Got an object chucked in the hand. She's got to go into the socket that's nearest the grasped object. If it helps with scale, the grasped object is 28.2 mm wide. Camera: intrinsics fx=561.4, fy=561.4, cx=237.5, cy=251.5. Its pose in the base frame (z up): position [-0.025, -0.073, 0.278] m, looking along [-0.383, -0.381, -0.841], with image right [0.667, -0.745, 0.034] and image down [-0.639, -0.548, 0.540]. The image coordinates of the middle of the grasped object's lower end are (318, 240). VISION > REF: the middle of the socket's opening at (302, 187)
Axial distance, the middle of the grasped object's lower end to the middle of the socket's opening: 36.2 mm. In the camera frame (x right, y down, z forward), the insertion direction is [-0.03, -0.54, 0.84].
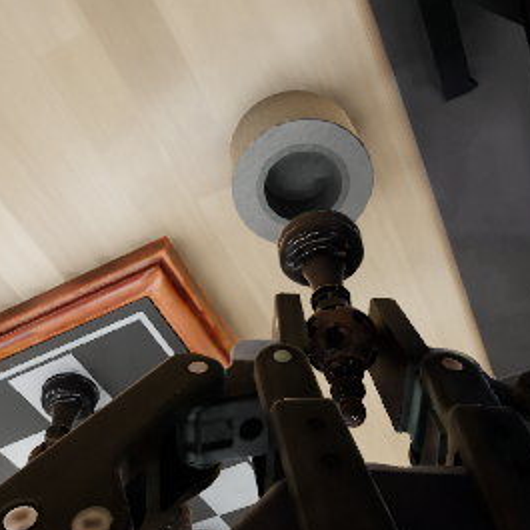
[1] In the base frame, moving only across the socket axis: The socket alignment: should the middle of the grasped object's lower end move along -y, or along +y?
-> +y
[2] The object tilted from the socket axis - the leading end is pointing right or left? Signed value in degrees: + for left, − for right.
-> -3
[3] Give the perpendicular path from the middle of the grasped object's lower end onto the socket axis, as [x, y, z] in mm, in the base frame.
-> [1.2, 1.8, 0.0]
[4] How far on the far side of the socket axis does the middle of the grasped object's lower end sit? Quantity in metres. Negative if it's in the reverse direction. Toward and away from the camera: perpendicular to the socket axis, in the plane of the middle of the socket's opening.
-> 0.0021
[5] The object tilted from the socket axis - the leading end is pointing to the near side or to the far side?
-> Near side
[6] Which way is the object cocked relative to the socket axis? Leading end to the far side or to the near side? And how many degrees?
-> 9° to the near side
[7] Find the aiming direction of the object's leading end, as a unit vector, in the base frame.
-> [0.13, 0.10, -0.99]
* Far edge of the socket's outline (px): (312, 220)
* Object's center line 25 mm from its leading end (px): (328, 294)
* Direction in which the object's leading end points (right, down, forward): [-0.03, -0.67, 0.74]
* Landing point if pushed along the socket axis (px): (303, 192)
